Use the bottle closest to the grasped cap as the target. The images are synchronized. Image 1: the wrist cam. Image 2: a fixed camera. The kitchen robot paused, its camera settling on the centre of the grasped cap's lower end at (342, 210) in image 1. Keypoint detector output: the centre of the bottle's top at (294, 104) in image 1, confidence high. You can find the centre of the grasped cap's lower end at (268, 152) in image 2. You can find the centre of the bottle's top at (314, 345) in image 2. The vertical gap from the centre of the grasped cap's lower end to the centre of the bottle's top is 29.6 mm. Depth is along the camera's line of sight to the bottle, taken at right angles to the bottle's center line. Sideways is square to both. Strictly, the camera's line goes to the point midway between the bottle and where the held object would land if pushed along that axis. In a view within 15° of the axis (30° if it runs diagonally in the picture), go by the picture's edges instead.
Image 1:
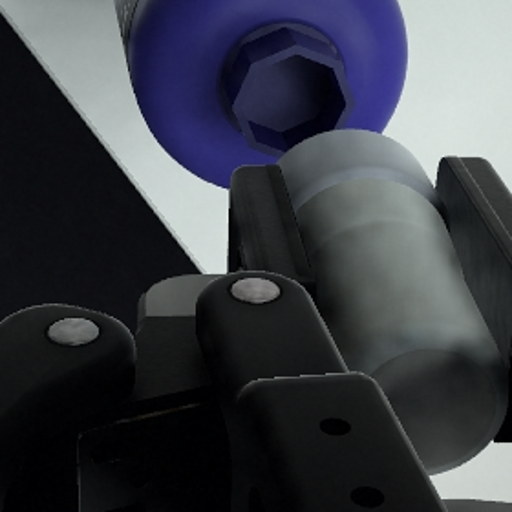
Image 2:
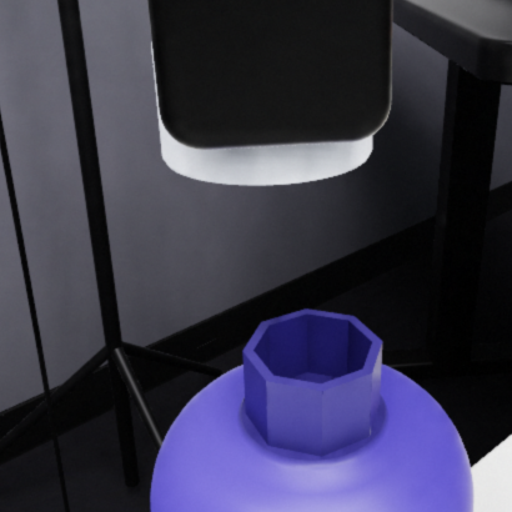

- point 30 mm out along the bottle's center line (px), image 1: (332, 173)
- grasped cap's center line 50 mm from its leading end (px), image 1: (421, 403)
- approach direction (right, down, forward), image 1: [-0.08, -0.41, 0.91]
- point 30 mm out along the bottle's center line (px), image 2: (315, 143)
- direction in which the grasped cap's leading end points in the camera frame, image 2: [0.01, 0.94, 0.35]
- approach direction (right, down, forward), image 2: [-0.01, 0.92, 0.39]
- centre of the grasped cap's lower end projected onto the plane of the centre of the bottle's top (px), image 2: (273, 356)
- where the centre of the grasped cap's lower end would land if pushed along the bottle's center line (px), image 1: (303, 138)
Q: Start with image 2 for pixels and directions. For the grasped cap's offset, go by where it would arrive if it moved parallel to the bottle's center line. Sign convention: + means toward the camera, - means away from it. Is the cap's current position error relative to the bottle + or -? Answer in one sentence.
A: The error is +.
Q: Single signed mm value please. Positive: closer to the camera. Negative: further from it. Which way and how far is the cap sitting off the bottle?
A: 2.3
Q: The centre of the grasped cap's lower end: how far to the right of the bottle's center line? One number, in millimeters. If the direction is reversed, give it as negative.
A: -5.7
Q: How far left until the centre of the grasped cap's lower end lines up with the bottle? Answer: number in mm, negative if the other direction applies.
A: -5.7
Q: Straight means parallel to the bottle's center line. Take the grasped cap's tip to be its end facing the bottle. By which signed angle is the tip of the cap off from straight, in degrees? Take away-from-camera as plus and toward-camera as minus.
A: -3°
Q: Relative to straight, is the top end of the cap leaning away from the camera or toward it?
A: It leans 3 degrees away from the camera.
